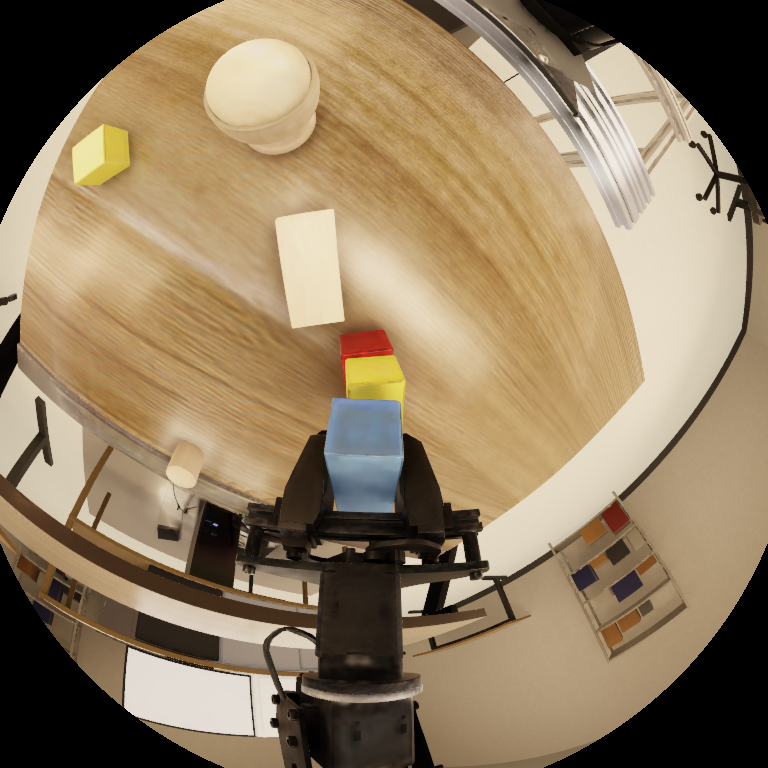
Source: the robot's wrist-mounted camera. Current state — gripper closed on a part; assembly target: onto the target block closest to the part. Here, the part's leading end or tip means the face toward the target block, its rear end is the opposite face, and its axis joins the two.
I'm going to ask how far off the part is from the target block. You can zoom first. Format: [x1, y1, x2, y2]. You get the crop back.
[270, 330, 450, 510]
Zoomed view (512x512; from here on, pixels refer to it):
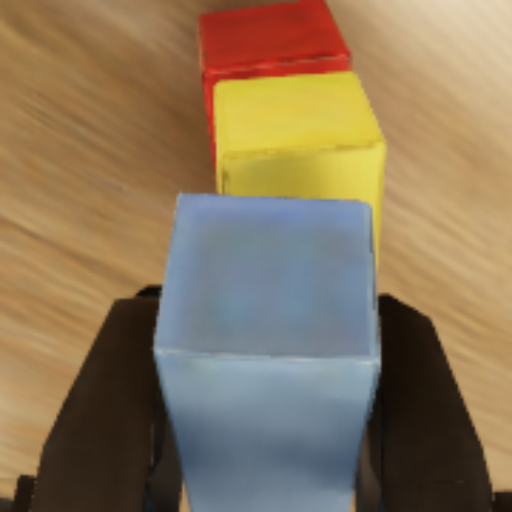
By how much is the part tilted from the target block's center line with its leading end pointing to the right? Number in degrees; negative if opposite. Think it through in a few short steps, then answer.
Leading end at [274, 309]
20 mm back along its center line: [269, 406]
If it were straight, that would be at [290, 391]
The difference has a component of 23.6 px to the left
At about 6.07 px/mm, that's 23.6 / 6.07 = 3.9 mm
Its rear end leans asin(3.9 / 20) = 11° that way, so its leading end points to the right
So: 11
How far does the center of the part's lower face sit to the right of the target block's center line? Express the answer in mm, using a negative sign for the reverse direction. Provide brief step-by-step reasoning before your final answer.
Leading end at [274, 309], target block at [303, 283]
Gap along the axis ≈ 8.9 mm
Pushed straight on, it lands at [268, 278]
Its miss has a component of 33.4 px to the left
Scale that way ≈ 5.24 px/mm
Offset = 33.4 / 5.24 = 6.4 mm
So: -6.4
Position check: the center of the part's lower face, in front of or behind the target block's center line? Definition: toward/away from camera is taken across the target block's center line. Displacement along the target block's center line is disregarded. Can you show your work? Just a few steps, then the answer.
Leading end at [274, 309], target block at [303, 283]
Gap along the axis ≈ 8.9 mm
Pushed straight on, it lands at [268, 278]
Its miss has a component of 12.3 px toward the viewer
Scale that way ≈ 3.92 px/mm
Offset = 12.3 / 3.92 = 3.1 mm
So: In front
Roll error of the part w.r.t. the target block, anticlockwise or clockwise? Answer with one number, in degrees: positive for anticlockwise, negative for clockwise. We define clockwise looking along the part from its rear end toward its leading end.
-1
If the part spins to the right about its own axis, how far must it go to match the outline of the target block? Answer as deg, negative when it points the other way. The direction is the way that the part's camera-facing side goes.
-1
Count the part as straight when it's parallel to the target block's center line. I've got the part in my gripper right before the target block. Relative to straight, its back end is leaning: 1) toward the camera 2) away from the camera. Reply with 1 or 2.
2
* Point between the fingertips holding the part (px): [272, 332]
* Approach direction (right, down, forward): [-0.18, -0.52, 0.83]
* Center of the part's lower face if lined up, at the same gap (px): [310, 314]
